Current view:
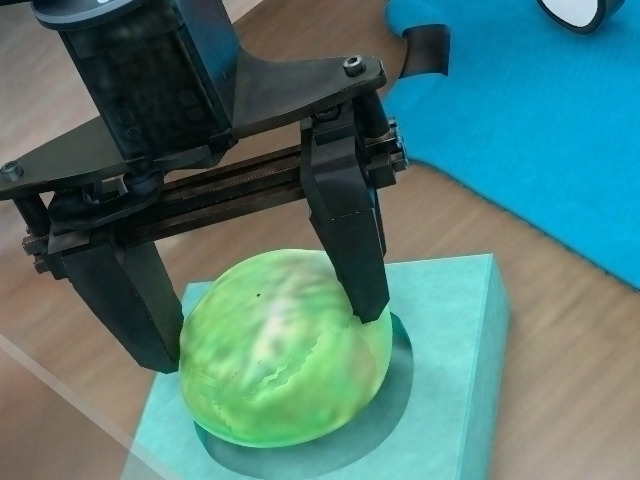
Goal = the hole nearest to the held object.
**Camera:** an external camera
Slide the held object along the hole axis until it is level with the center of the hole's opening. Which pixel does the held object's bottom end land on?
(299, 378)
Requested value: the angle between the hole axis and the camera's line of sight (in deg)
46
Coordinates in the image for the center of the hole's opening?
(304, 385)
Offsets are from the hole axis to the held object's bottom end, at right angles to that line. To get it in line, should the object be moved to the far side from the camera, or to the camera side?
To the camera side, 3.6 mm.
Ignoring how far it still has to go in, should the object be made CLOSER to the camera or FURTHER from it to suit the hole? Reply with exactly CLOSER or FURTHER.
CLOSER
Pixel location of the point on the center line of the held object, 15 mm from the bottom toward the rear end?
(271, 325)
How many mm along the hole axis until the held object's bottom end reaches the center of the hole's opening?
7.2 mm
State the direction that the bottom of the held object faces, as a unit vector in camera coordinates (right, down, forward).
[0.33, 0.70, 0.63]
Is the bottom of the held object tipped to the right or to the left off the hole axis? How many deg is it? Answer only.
1° right
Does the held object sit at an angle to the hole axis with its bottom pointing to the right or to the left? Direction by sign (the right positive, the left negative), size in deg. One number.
1
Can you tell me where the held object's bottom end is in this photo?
(290, 361)
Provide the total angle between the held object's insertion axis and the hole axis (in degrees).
1
